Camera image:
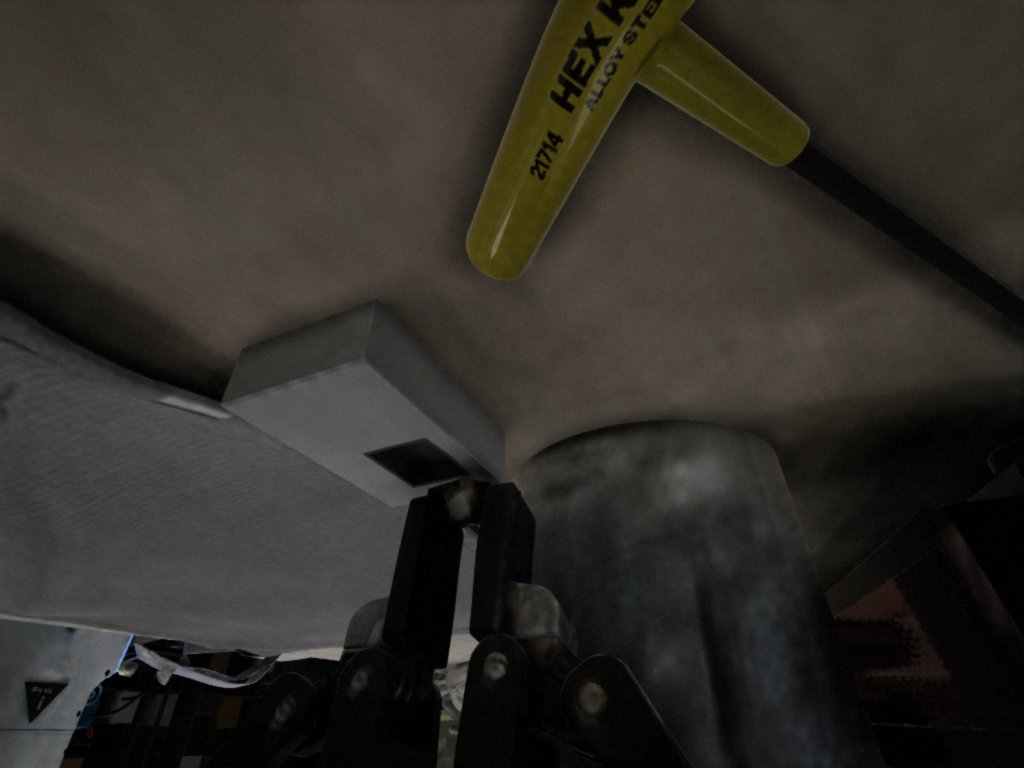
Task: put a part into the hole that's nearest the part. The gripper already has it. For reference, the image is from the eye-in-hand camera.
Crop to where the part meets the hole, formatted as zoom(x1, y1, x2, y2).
zoom(290, 350, 610, 670)
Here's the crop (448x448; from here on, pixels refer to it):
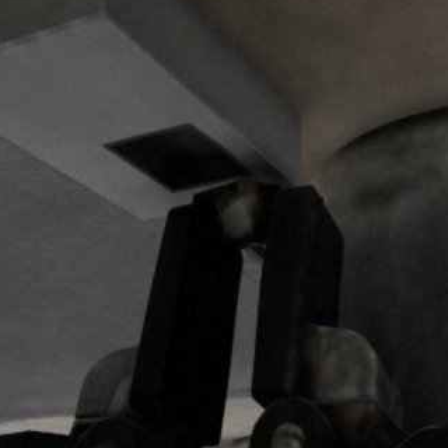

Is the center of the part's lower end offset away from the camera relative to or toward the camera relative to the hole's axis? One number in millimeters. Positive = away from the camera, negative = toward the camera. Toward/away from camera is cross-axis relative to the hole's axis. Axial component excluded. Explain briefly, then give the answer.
Leading end at (260, 195), hole at (182, 160)
Gap along the axis ≈ 5.9 mm
Pushed straight in, it lands at (261, 168)
Its miss has a component of 4.0 px away from the camera
Scale that way ≈ 2.2 px/mm
Offset = 4.0 / 2.2 = 1.8 mm
Answer: 1.8

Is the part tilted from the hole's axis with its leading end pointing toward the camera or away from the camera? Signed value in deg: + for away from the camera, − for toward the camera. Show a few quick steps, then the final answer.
If it were straight, the part would be seen about 66° from end-on
It's seen about 75° from end-on
Its rear end leans 75 - 66 = 9° away from the camera, so its leading end points toward the camera
Answer: -9

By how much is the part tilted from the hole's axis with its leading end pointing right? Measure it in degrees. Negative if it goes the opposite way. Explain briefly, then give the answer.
Leading end at (260, 195)
10 mm back along its center line: (258, 246)
If it were straight, that would be at (258, 244)
The difference has a component of 0.4 px right
At about 5.17 px/mm, that's 0.4 / 5.17 = 0.1 mm
Its rear end leans asin(0.1 / 10) = 1° that way, so its leading end points left
Answer: -1

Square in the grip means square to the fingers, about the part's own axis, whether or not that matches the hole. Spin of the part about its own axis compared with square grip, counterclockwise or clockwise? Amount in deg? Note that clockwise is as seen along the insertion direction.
counterclockwise, 27°

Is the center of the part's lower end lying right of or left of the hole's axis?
right

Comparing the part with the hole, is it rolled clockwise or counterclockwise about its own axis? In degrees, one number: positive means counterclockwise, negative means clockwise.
22

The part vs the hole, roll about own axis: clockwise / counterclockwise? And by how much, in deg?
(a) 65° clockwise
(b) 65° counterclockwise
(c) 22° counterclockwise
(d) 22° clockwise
c
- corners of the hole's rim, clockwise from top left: (109, 146), (192, 126), (249, 173), (173, 190)
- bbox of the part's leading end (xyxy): [191, 176, 327, 211]
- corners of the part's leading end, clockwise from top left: (191, 194), (246, 176), (327, 197), (271, 211)
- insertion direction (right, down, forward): [-0.01, -0.81, 0.59]
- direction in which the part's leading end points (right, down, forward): [0.01, -0.89, 0.45]
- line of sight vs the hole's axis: 64°
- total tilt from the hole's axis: 9°
